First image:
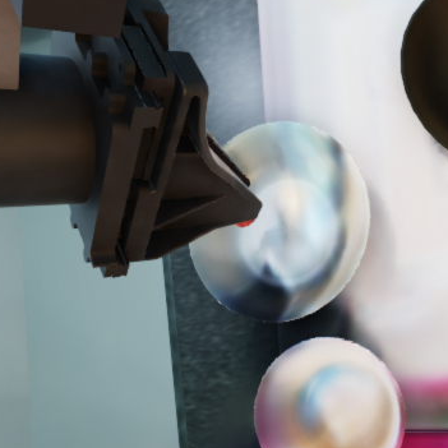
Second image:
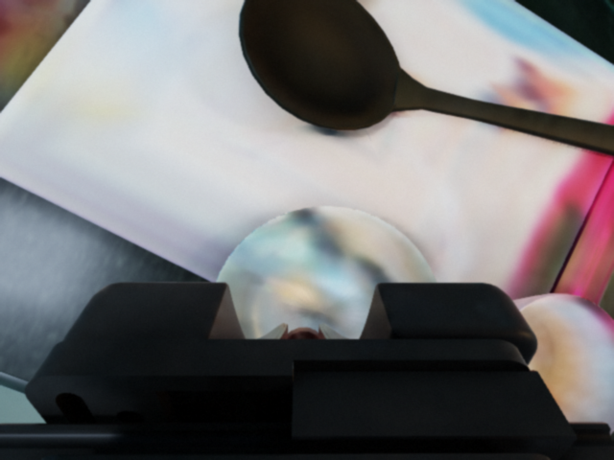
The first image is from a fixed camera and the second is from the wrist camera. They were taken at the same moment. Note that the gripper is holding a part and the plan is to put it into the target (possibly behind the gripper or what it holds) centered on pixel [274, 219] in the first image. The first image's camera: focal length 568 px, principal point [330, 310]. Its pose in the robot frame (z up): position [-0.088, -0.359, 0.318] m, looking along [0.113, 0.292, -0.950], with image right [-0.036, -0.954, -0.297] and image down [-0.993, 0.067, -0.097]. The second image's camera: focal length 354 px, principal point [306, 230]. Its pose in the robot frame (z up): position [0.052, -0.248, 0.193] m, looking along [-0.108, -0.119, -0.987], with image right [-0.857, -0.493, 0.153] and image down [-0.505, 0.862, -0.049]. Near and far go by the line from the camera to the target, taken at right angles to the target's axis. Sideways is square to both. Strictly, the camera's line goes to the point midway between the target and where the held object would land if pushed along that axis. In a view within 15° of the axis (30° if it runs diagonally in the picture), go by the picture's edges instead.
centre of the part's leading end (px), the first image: [243, 210]
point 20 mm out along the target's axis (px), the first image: [260, 210]
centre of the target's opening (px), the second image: [332, 320]
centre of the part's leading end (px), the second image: [302, 349]
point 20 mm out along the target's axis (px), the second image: [343, 330]
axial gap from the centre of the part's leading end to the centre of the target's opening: 3.1 mm
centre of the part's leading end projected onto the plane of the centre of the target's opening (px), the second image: [301, 347]
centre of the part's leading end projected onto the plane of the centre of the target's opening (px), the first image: [245, 211]
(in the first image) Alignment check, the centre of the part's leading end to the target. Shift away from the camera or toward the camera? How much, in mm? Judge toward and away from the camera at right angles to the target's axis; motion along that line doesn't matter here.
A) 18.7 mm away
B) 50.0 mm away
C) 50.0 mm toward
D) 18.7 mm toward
D
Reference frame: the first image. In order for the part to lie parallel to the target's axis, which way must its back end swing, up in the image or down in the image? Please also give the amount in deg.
down, 2°
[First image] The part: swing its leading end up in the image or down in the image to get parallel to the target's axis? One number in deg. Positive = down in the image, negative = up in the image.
-2
